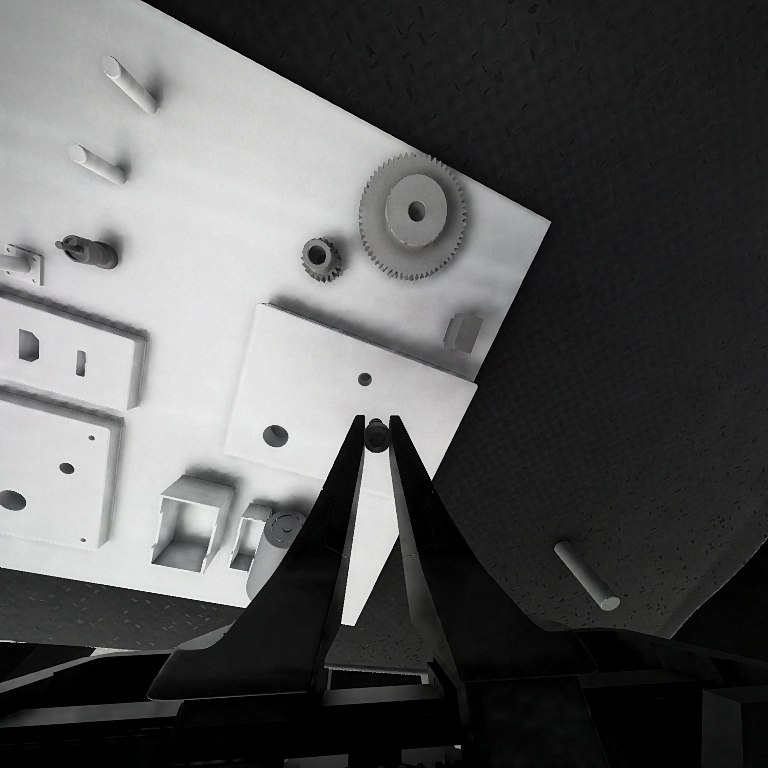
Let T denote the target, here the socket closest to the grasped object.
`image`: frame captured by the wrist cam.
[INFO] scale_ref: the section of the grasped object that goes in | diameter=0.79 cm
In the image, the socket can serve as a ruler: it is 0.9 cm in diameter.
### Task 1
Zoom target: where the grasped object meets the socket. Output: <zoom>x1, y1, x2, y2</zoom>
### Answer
<zoom>290, 350, 410, 470</zoom>
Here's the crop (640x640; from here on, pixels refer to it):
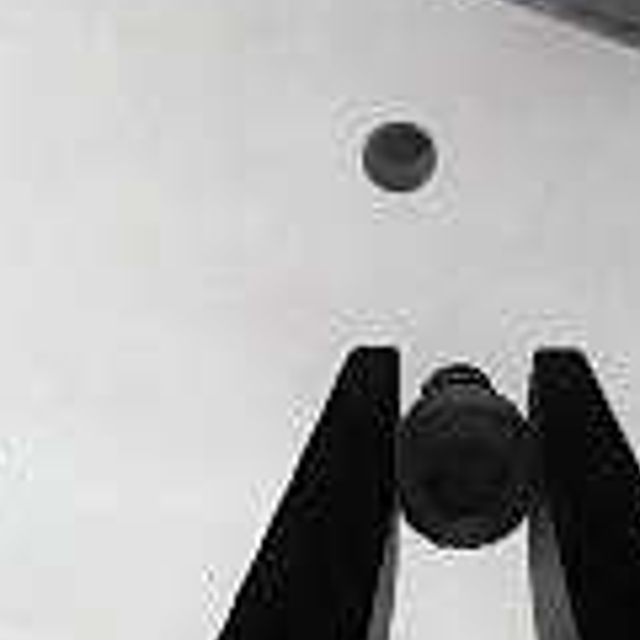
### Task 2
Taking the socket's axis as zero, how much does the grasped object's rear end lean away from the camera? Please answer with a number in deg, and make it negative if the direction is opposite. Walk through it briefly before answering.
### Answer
Leading end at (457, 399)
20 mm back along its center line: (463, 451)
If it were straight, that would be at (466, 497)
The difference has a component of 43.8 px nearer to the camera
At about 10.1 px/mm, that's 43.8 / 10.1 = 4.3 mm
Its rear end leans asin(4.3 / 20) = 12° that way, so its leading end points further from the camera
Answer: -12
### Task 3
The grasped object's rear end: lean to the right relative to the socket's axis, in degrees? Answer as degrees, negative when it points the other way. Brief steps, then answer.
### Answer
Leading end at (457, 399)
20 mm back along its center line: (463, 451)
If it were straight, that would be at (466, 497)
The difference has a component of 1.6 px to the left
At about 11.24 px/mm, that's 1.6 / 11.24 = 0.1 mm
Its rear end leans asin(0.1 / 20) = 0° that way
Answer: 0
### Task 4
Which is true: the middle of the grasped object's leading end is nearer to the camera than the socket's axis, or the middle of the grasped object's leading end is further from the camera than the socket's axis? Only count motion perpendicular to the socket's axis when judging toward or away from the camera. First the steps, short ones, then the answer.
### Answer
Leading end at (457, 399), socket at (399, 157)
Gap along the axis ≈ 29.3 mm
Pushed straight in, it lands at (448, 299)
Its miss has a component of 143.7 px further from the camera
Scale that way ≈ 7.6 px/mm
Offset = 143.7 / 7.6 = 18.9 mm
Answer: Further
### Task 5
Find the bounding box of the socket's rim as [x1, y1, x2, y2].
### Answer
[363, 122, 436, 192]
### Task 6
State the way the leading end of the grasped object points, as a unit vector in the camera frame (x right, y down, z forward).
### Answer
[-0.06, -0.05, 1.00]
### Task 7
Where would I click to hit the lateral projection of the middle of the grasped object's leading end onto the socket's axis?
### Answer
(398, 230)
